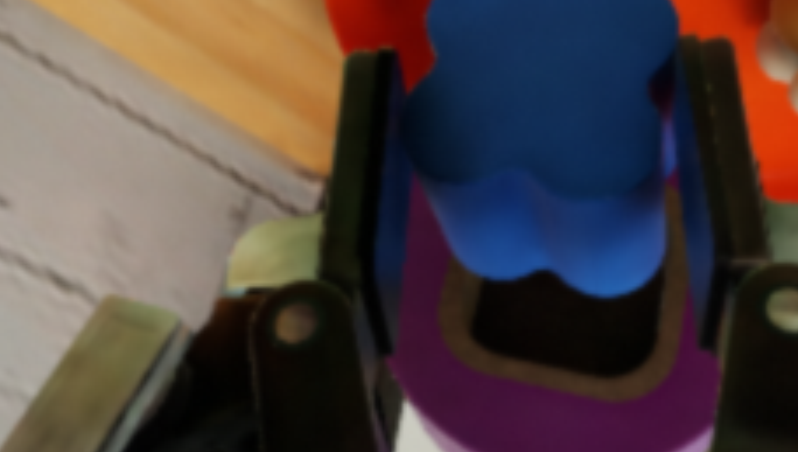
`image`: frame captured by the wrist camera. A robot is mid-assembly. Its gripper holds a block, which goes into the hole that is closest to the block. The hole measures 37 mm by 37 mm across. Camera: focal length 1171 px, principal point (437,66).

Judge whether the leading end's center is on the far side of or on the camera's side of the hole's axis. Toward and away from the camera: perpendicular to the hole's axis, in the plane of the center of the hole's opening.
Far side
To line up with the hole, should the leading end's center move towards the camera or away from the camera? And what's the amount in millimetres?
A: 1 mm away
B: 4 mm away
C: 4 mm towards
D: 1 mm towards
C
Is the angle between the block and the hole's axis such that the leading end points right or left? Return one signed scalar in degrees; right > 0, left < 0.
4
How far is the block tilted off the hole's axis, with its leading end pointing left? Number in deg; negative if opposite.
-4
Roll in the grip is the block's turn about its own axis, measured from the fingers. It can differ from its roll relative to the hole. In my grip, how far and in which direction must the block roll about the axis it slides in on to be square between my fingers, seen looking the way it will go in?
12° counterclockwise
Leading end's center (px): (563,185)
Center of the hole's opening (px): (567,270)
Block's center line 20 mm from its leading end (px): (552,133)
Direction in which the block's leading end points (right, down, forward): [0.18, 0.48, 0.86]
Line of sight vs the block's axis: 23°
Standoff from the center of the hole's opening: 33 mm
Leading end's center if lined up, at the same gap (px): (567,206)
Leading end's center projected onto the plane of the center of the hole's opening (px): (564,251)
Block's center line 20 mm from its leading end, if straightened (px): (562,134)
